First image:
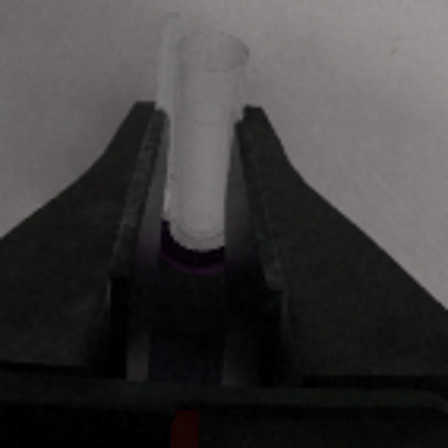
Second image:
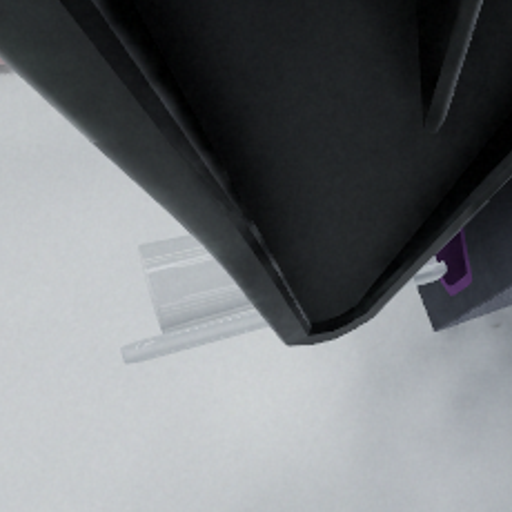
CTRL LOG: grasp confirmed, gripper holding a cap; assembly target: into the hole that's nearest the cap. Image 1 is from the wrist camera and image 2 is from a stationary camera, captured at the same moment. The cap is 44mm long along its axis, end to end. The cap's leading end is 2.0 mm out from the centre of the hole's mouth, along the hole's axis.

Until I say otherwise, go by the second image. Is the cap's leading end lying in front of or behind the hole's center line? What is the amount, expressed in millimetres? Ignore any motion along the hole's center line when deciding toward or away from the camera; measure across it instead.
0.8 mm behind
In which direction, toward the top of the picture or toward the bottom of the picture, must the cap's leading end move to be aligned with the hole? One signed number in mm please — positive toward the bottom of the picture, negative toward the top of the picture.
0.0
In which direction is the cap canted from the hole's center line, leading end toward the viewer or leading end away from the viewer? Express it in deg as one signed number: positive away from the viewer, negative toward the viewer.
-3
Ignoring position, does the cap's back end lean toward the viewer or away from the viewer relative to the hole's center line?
away
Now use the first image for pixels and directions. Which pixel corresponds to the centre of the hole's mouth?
(189, 235)
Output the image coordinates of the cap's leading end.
(192, 225)
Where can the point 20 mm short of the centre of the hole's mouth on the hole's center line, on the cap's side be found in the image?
(191, 157)
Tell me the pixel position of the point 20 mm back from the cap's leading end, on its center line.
(197, 142)
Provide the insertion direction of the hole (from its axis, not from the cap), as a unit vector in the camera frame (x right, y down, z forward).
[-0.09, 0.79, 0.60]
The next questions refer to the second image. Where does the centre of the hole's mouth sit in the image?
(437, 230)
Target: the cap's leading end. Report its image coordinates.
(425, 233)
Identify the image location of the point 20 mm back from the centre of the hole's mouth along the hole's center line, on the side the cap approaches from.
(321, 257)
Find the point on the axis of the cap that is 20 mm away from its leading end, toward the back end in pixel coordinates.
(305, 263)
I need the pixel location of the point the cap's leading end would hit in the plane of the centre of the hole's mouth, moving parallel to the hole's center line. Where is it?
(435, 231)
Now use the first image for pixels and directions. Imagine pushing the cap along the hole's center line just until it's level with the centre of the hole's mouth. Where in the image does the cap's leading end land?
(192, 232)
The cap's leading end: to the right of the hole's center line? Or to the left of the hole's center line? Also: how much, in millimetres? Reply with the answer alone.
0.5 mm right
